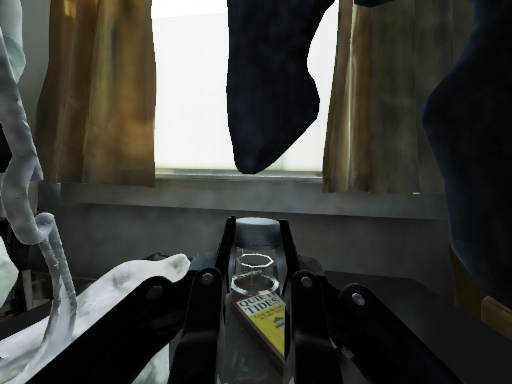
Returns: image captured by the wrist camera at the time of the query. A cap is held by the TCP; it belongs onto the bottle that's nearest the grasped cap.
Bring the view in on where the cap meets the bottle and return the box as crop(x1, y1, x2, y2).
crop(210, 210, 310, 310)
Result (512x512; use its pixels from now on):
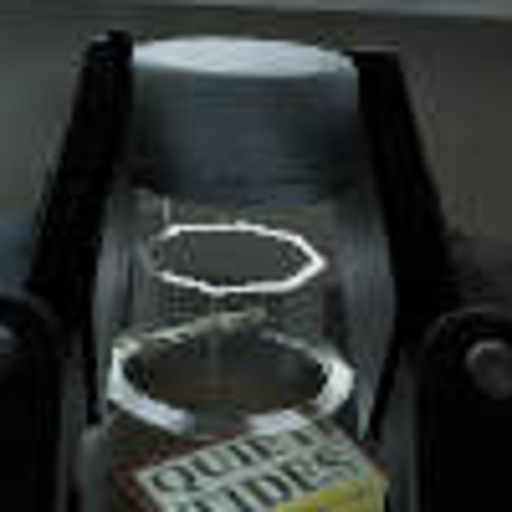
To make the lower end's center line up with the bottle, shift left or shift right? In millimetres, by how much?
Left, 0.6 mm
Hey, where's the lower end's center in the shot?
(238, 170)
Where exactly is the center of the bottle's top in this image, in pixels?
(229, 254)
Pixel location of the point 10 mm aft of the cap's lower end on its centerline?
(242, 88)
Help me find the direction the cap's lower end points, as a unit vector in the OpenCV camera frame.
[-0.05, 1.00, -0.01]
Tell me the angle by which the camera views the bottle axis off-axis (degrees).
70°
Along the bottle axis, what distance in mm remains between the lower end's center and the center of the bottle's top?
10.2 mm
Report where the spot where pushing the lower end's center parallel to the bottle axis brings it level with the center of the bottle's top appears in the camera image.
(234, 255)
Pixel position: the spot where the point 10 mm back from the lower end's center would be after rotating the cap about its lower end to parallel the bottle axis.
(241, 87)
